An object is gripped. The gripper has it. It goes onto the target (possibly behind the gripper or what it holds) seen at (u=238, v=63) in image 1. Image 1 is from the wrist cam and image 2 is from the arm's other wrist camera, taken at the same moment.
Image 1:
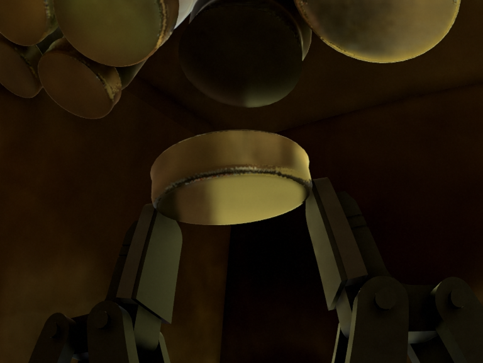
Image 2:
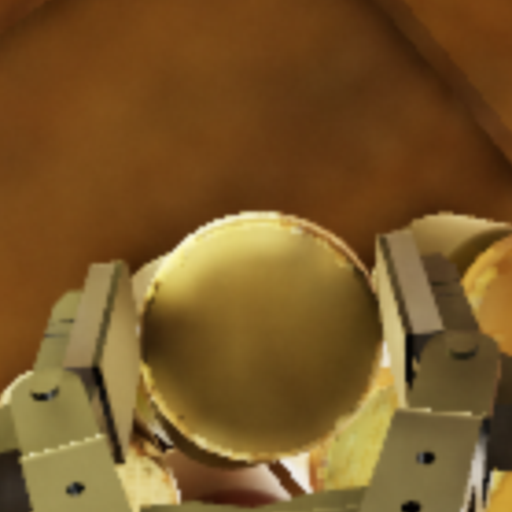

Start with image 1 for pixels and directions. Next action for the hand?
Swing the object's back end 16° left, pivoting on its leading end. Move the object 7.3 mm left and 19.1 mm toward the camera. Then push it straight on.
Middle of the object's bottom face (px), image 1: [230, 175]
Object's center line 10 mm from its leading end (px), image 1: [233, 204]
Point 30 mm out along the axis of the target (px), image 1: [216, 129]
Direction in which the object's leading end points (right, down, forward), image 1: [-0.10, -0.91, 0.40]
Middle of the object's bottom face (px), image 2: [261, 335]
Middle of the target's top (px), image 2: [239, 387]
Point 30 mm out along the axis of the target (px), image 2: [270, 423]
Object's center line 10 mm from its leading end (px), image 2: [260, 342]
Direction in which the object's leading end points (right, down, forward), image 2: [0.06, 0.05, 1.00]
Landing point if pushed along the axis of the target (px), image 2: [229, 307]
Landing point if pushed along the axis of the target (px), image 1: [246, 105]
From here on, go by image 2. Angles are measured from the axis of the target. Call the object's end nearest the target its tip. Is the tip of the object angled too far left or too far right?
Too far right
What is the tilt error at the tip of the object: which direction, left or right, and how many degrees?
Right, 16°
